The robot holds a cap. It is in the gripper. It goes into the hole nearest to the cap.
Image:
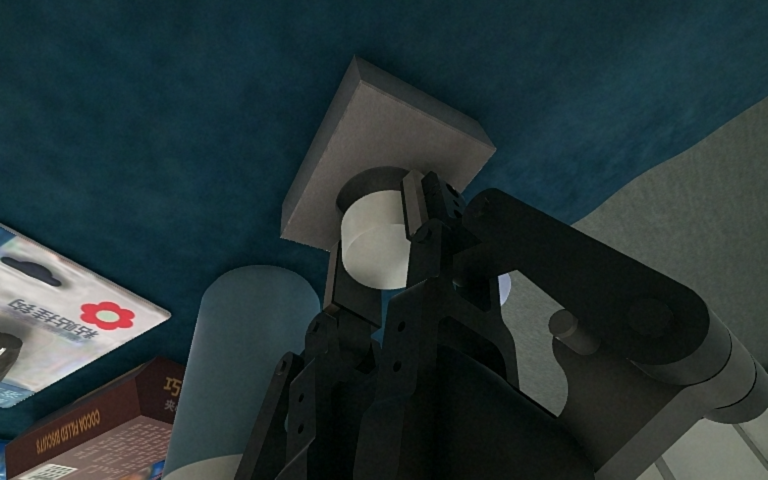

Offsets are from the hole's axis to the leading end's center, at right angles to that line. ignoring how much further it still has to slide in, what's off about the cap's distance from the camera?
it's too far
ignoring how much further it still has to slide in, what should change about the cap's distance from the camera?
make it closer
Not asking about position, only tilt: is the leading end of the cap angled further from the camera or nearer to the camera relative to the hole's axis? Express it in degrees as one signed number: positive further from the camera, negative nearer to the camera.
1
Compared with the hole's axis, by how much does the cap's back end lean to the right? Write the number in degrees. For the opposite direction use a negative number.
-3
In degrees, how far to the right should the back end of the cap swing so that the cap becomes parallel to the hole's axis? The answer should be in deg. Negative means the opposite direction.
3
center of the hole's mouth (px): [382, 206]
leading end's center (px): [387, 227]
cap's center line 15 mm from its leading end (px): [390, 254]
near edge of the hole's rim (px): [373, 167]
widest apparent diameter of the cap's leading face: 91 px
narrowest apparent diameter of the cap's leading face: 68 px
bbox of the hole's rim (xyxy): [335, 166, 428, 240]
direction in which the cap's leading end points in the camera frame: [-0.09, -0.69, 0.72]
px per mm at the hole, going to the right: 2.4
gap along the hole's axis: 10.6 mm
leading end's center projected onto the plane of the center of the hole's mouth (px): [383, 210]
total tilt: 3°
